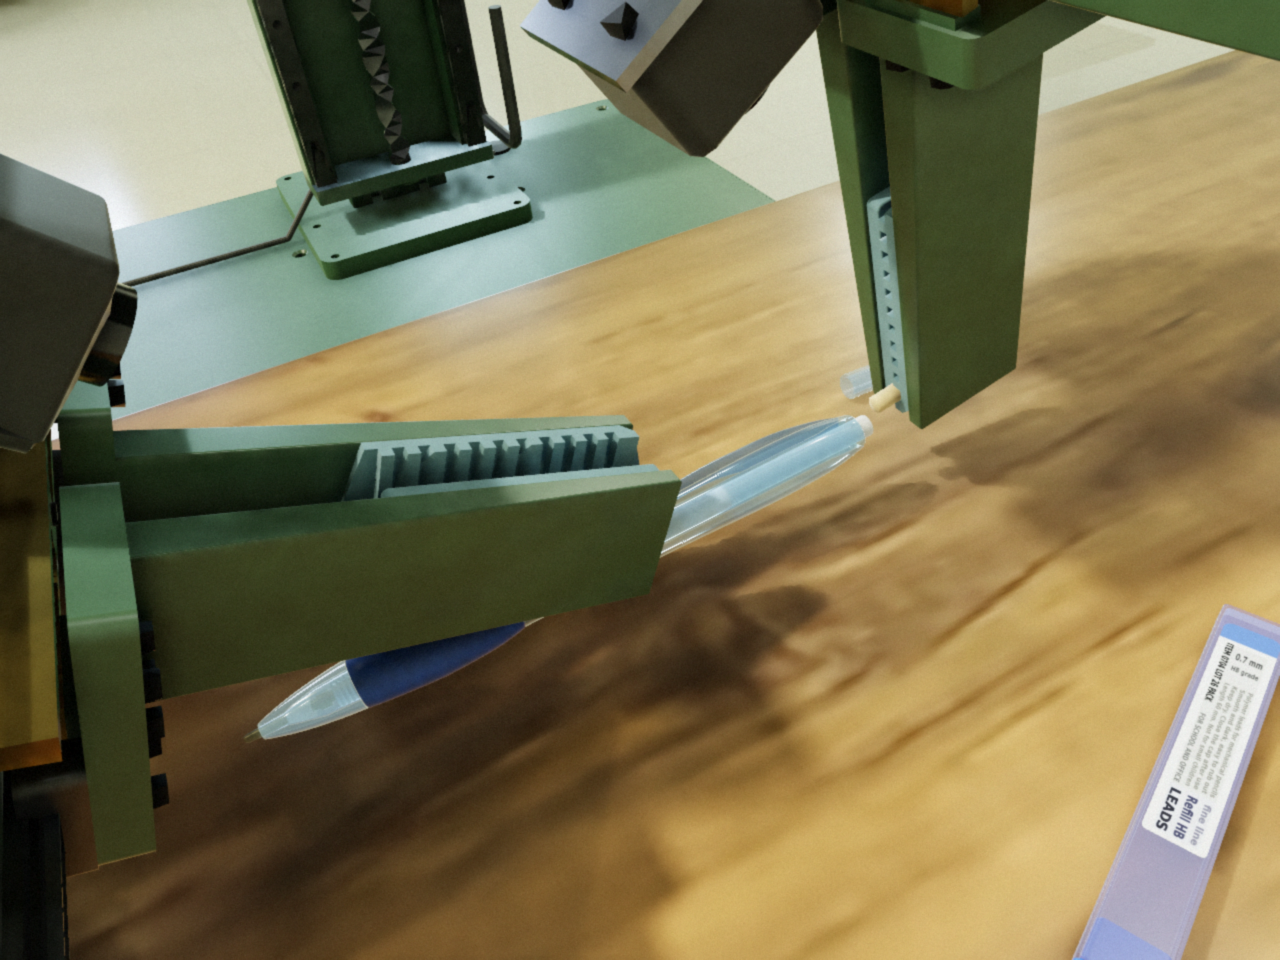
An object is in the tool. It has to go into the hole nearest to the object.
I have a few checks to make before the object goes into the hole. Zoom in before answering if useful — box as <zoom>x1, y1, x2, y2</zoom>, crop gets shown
<zoom>830, 360, 930, 460</zoom>
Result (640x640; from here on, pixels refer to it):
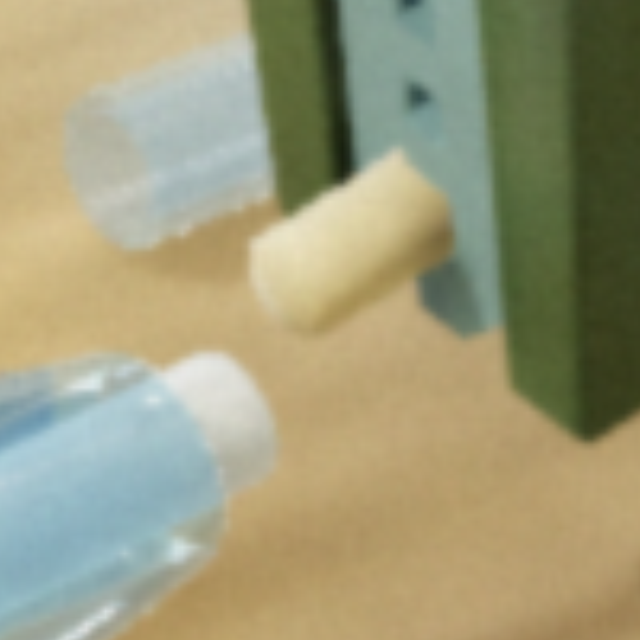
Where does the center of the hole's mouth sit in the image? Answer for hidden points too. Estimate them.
[235, 415]
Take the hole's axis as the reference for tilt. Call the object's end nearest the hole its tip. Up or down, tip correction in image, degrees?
Up 5°
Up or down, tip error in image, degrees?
Down 5°
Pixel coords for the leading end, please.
[281, 292]
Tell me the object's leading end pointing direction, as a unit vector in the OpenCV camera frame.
[-0.84, 0.51, -0.18]
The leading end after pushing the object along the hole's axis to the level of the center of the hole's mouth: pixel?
[202, 332]
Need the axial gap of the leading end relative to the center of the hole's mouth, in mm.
2.9 mm
